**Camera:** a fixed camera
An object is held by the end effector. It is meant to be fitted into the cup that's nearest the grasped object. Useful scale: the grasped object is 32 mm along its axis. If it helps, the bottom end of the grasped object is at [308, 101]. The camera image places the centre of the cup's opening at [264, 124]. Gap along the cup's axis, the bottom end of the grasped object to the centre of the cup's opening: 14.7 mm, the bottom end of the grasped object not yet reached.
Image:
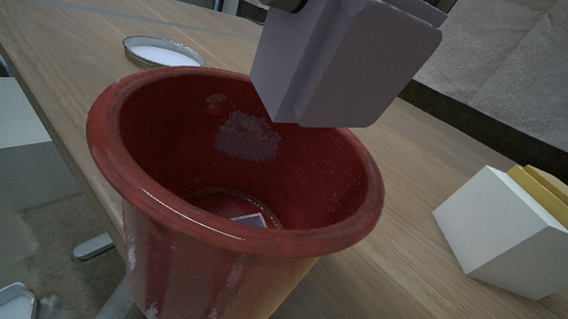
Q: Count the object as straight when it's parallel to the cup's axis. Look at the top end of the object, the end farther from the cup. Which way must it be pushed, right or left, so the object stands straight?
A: Left
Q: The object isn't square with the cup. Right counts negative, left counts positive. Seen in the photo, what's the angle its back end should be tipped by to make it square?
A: 3°
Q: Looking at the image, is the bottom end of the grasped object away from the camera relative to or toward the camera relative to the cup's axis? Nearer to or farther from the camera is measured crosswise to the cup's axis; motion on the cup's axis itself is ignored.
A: Toward
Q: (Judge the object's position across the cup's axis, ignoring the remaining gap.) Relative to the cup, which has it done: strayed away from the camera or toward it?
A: toward
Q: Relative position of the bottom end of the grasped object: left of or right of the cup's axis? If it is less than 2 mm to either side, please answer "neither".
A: Right
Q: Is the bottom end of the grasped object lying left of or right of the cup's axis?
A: Right
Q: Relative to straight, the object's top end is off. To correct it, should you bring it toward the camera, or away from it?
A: away
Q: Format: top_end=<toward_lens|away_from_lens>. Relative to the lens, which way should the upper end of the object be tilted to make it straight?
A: top_end=away_from_lens
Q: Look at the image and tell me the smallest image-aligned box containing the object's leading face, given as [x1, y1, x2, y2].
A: [248, 76, 362, 124]
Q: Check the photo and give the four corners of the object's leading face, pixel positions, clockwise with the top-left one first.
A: [248, 76], [332, 87], [362, 124], [272, 122]
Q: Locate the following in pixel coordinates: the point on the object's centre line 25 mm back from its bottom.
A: [356, 10]
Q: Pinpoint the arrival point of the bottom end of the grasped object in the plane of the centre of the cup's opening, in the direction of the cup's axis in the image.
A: [290, 141]
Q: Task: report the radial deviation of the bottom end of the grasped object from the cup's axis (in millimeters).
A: 11 mm
